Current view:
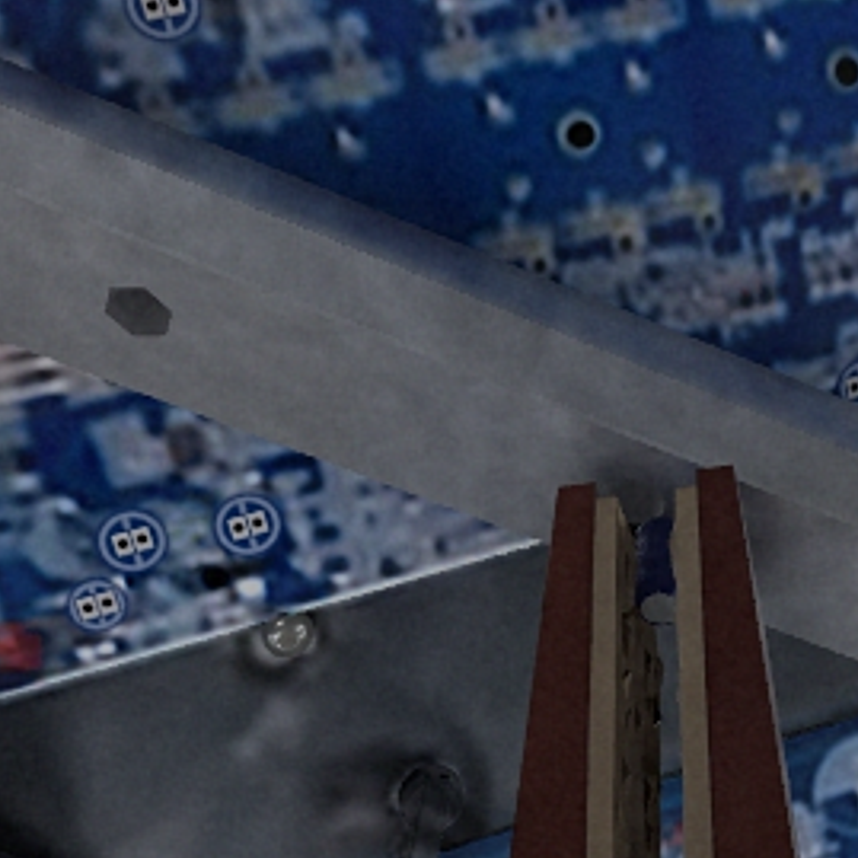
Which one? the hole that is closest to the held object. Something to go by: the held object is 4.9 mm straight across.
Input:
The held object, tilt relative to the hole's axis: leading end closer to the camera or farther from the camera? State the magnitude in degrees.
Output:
10° farther
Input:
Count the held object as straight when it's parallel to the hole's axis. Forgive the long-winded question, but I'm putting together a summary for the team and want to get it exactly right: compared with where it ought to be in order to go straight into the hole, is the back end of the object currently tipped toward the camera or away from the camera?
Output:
Toward
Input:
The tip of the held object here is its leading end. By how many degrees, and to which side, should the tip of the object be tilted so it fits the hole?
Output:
5° to the right
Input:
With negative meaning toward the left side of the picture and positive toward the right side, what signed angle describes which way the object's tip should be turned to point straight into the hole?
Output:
+5°
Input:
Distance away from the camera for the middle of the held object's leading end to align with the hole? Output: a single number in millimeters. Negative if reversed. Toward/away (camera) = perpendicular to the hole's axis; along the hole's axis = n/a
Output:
-1.2
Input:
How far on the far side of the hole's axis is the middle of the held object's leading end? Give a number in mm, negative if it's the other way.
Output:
+1.2
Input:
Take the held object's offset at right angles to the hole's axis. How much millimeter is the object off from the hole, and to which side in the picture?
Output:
3.5 mm to the right
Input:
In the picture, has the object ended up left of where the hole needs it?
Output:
No
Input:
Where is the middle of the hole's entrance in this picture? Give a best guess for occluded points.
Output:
[631, 502]
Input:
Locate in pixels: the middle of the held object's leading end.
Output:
[662, 532]
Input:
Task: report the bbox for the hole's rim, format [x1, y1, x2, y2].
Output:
[597, 478, 664, 524]
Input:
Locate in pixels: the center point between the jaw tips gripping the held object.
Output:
[665, 563]
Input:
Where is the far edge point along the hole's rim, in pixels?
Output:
[627, 524]
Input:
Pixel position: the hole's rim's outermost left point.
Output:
[597, 496]
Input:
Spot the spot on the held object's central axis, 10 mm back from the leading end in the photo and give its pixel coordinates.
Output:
[661, 602]
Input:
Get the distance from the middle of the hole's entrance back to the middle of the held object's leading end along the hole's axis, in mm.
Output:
2.2
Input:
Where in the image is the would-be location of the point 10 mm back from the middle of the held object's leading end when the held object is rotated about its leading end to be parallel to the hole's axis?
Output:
[649, 614]
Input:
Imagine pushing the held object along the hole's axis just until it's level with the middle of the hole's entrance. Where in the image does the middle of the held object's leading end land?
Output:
[664, 516]
